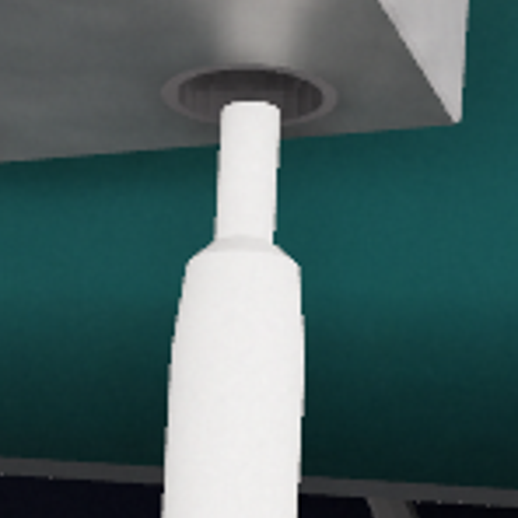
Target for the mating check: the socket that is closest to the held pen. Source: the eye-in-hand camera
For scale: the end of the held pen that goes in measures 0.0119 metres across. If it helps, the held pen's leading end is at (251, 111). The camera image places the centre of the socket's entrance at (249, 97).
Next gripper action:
Move the held pen 2 mm farther from the camera. Then guide it straight in.
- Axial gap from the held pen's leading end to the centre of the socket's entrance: 2 mm
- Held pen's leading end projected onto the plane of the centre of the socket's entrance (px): (252, 89)
